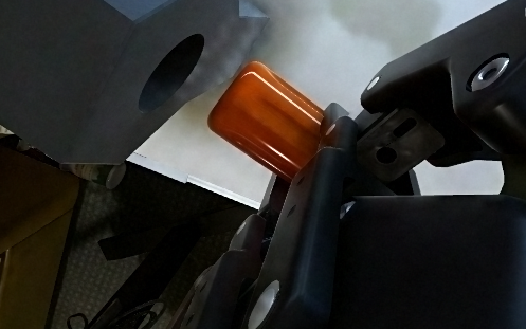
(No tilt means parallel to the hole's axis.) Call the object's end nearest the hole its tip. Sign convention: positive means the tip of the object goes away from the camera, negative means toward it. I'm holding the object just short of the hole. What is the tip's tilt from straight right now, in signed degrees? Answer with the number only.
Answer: -7
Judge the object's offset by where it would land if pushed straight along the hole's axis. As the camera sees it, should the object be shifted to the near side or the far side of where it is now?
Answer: the near side
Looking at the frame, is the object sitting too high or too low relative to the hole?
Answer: Too high
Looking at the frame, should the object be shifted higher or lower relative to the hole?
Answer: Lower
